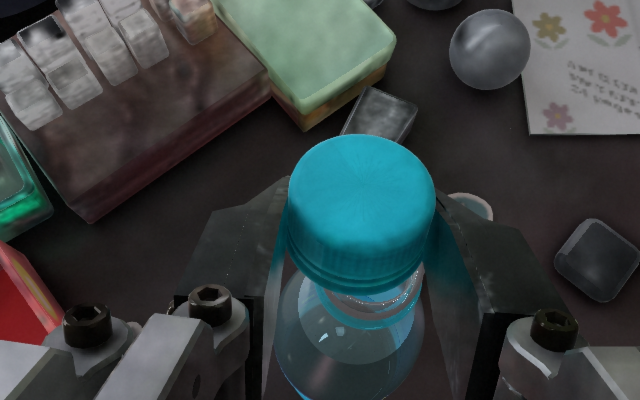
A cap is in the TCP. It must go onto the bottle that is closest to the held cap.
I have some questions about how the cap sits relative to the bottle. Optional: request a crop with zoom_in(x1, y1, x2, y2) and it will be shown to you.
zoom_in(230, 130, 480, 380)
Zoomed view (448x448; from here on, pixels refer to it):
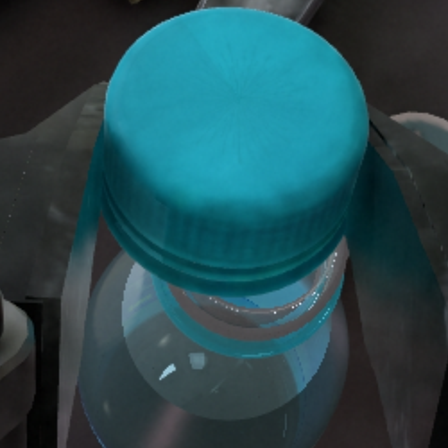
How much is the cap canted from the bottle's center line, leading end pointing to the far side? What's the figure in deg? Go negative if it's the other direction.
-14
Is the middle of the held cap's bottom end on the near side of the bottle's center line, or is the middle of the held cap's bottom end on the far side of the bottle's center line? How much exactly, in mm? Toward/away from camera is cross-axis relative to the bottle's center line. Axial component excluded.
1.3 mm to the far side
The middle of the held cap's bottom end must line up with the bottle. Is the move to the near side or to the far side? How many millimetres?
1.3 mm to the near side
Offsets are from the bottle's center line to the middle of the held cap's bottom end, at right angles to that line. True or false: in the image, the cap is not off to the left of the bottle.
False
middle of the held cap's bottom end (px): x=224, y=181
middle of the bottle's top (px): x=257, y=233
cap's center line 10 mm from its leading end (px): x=232, y=136
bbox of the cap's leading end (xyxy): [96, 79, 352, 299]
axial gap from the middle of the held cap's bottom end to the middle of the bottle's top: 13.6 mm
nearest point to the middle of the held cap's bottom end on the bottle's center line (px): x=267, y=205
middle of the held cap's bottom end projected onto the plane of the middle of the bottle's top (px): x=217, y=211
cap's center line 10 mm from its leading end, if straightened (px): x=230, y=155
